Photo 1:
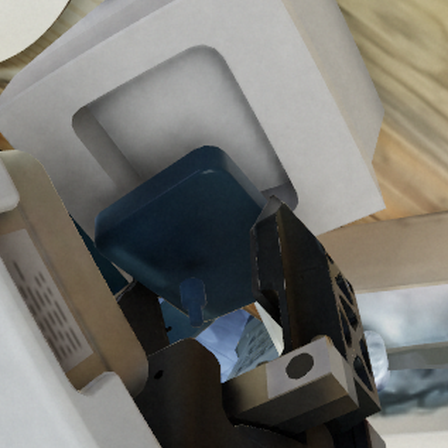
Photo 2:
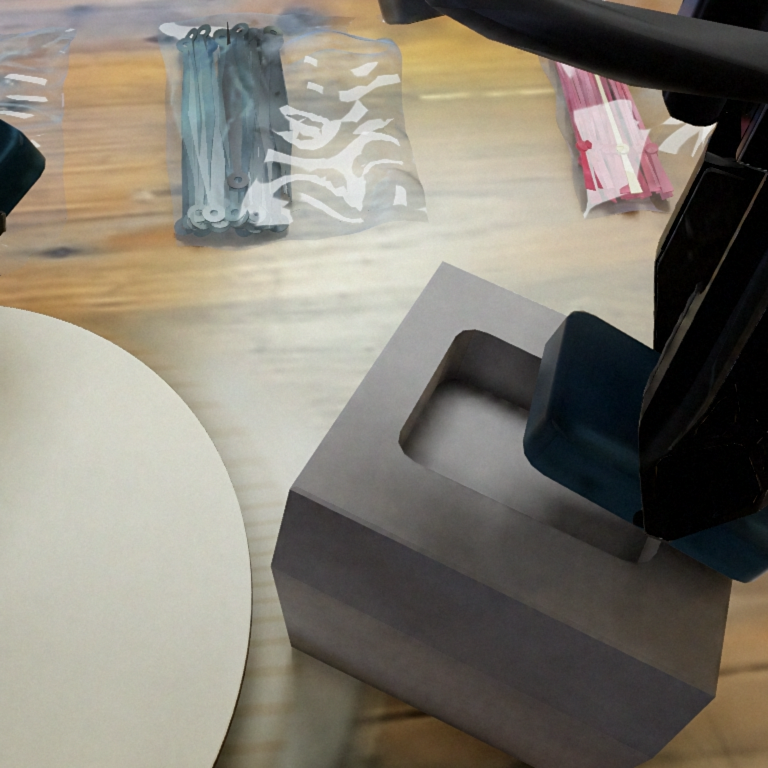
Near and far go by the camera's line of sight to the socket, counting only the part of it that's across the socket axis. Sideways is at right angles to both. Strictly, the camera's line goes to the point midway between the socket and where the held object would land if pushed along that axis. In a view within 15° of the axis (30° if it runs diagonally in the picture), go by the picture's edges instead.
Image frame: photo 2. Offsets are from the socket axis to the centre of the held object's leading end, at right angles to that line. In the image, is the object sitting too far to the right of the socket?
Yes
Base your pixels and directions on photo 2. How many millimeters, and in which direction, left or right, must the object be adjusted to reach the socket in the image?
20.1 mm, left
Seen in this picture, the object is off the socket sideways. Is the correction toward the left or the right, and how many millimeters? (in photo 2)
Toward the left, 20.1 mm
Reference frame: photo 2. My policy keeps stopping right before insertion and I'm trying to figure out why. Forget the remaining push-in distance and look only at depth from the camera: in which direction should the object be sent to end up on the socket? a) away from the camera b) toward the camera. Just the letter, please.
a
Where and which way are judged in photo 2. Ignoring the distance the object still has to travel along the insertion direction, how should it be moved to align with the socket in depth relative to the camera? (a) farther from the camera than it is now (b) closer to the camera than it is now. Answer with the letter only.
a
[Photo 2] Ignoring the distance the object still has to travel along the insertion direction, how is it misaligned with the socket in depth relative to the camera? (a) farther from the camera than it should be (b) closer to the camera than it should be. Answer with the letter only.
b
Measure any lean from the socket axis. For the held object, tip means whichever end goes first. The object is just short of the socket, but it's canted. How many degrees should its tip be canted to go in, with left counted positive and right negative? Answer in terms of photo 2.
-10°
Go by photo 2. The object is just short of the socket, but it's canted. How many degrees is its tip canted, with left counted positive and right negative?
+10°
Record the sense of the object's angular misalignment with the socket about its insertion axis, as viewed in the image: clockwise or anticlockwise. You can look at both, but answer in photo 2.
anticlockwise
